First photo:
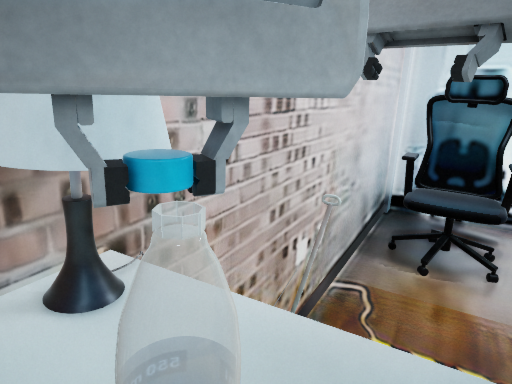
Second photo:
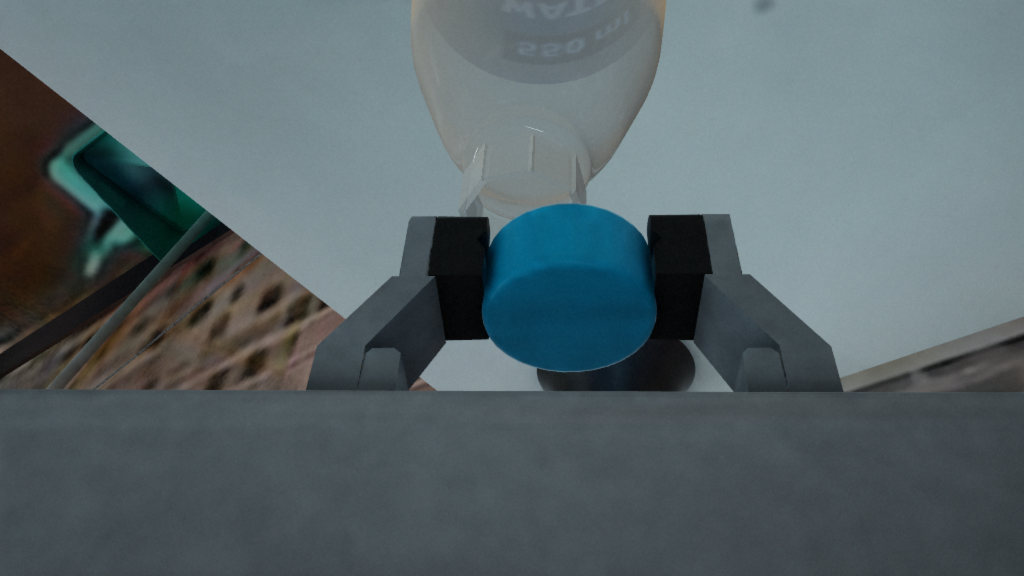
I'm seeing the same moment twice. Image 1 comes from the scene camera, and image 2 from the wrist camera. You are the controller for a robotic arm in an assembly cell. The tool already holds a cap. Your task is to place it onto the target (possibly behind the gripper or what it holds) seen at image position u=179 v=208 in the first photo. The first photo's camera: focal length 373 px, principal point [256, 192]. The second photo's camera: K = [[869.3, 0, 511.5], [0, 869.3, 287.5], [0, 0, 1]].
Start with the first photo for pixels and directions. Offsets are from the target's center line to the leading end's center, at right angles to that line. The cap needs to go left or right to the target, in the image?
Right

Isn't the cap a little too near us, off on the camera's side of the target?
Yes
